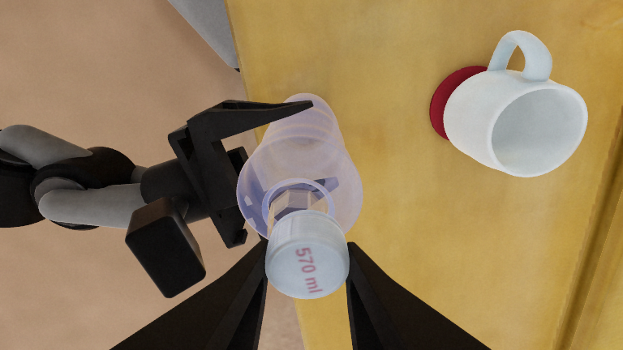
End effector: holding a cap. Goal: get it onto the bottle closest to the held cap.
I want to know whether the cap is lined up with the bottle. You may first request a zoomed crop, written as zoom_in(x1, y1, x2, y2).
zoom_in(230, 150, 380, 300)
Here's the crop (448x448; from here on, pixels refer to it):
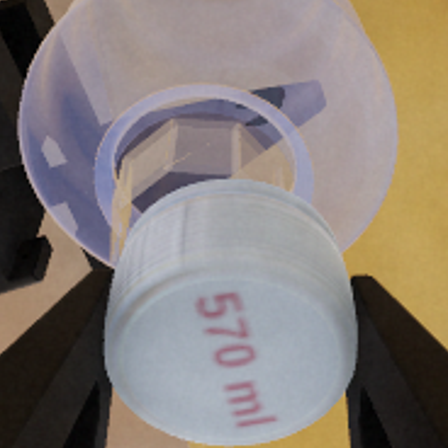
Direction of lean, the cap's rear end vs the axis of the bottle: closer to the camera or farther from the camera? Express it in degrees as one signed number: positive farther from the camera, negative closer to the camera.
4
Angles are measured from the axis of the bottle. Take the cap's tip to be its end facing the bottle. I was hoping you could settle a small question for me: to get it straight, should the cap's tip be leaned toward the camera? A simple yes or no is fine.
No
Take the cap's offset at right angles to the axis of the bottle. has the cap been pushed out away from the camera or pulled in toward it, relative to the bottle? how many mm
pushed out away from the camera, 1.9 mm
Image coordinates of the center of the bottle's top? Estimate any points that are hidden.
(197, 240)
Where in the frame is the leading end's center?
(231, 267)
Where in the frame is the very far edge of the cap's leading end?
(226, 349)
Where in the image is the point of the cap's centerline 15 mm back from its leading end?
(230, 342)
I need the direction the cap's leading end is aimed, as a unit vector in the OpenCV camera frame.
[-0.01, -0.45, 0.90]
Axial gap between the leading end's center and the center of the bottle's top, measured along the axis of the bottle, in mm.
3.7 mm
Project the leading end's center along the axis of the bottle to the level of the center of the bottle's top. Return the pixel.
(231, 252)
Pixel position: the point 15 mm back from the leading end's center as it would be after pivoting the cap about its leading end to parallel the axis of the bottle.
(230, 337)
